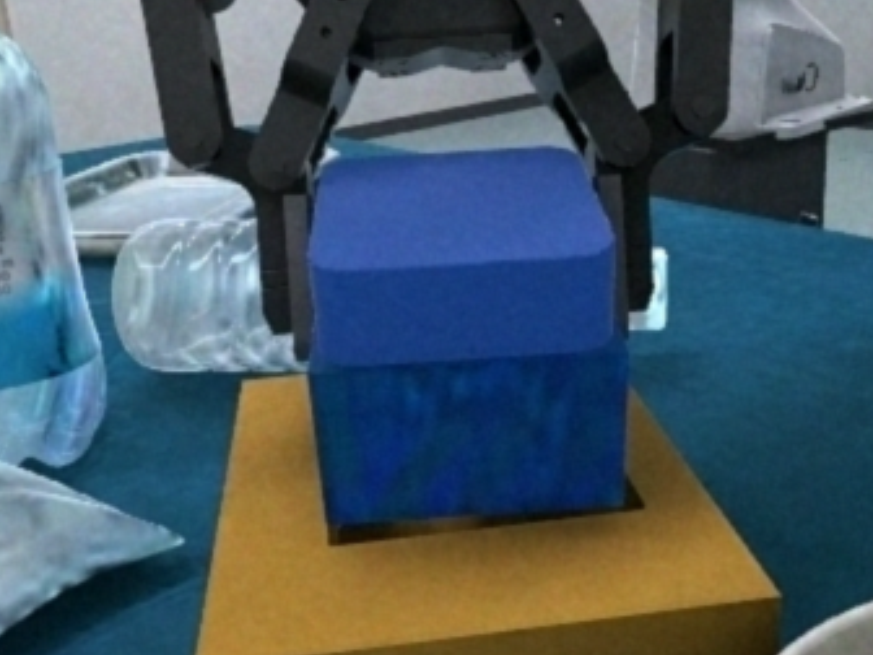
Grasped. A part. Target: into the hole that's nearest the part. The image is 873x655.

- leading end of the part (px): (466, 428)
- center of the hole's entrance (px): (468, 454)
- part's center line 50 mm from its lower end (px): (456, 234)
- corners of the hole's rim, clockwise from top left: (325, 411), (574, 385), (647, 509), (327, 546)
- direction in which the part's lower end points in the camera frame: [0.05, 0.88, 0.48]
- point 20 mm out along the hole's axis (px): (462, 376)
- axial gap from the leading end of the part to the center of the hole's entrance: 6.4 mm
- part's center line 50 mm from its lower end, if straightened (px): (452, 222)
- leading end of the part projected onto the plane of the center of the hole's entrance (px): (467, 452)
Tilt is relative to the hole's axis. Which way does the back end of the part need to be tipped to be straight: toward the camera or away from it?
The back end needs to be tipped away from the camera.
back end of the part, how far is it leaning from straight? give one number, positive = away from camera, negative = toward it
-9°
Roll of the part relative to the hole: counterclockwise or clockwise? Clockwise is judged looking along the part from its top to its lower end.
clockwise
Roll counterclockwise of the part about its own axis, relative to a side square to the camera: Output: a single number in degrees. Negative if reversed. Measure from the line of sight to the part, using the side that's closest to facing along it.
2
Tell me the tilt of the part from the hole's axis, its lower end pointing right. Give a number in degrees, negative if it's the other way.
-1
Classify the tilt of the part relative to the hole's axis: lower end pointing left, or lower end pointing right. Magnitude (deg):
left, 1°
